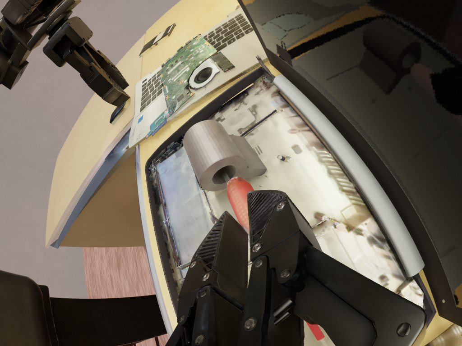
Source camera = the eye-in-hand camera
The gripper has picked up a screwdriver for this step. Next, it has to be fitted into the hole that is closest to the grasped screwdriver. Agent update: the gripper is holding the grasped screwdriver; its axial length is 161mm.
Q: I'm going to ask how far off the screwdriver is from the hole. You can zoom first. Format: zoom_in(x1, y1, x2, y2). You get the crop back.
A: zoom_in(180, 150, 280, 250)
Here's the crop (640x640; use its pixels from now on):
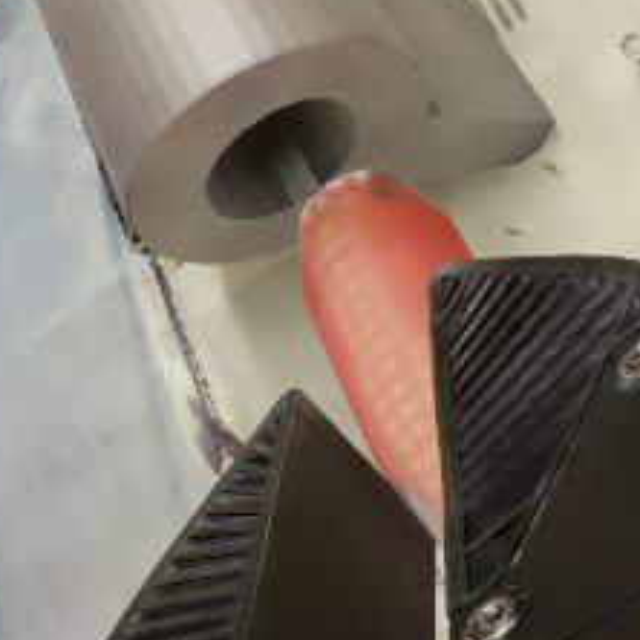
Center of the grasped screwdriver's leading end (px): (342, 199)
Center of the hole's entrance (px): (283, 161)
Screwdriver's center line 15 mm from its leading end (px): (387, 284)
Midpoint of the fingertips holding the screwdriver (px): (431, 413)
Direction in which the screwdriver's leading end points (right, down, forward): [-0.38, -0.71, 0.59]
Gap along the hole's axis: 11 mm
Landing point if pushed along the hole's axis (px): (309, 141)
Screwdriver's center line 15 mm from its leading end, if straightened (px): (391, 286)

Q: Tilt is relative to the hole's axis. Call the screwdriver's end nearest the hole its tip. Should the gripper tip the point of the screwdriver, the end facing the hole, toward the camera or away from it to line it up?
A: Toward the camera

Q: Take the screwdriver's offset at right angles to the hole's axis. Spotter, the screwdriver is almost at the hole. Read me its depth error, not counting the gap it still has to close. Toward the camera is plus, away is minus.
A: +1 mm

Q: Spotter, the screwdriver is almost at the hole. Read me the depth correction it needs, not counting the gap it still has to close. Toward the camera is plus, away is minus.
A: -1 mm

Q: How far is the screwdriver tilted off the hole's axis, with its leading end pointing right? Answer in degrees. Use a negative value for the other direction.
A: 2

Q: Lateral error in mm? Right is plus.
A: 5 mm

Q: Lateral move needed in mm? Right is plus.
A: -5 mm
